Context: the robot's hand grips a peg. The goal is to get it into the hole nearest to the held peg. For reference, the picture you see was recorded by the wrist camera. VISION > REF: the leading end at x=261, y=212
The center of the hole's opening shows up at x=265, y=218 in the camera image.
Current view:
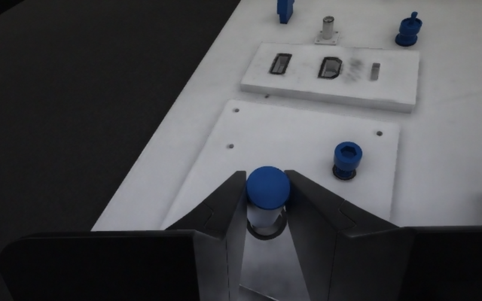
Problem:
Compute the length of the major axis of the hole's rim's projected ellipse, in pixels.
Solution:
33 px

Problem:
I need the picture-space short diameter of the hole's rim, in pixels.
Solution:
32 px

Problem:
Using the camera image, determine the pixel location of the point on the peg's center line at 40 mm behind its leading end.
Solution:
x=266, y=193

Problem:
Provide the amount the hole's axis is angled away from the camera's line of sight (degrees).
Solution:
21 degrees

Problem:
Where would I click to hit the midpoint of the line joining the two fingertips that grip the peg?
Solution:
x=262, y=182

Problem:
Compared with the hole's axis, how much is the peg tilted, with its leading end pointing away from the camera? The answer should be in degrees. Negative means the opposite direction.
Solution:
14

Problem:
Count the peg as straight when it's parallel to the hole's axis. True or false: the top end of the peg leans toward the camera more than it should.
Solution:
True

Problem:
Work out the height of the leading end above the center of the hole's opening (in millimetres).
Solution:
2.7 mm

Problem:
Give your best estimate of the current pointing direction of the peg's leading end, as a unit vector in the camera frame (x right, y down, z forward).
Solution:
[0.03, 0.39, 0.92]

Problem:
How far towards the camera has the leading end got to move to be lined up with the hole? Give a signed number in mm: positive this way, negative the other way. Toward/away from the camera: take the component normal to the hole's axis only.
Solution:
2.9

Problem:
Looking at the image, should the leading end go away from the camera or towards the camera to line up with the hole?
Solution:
Towards

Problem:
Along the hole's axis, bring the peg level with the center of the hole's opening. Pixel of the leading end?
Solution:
x=262, y=214
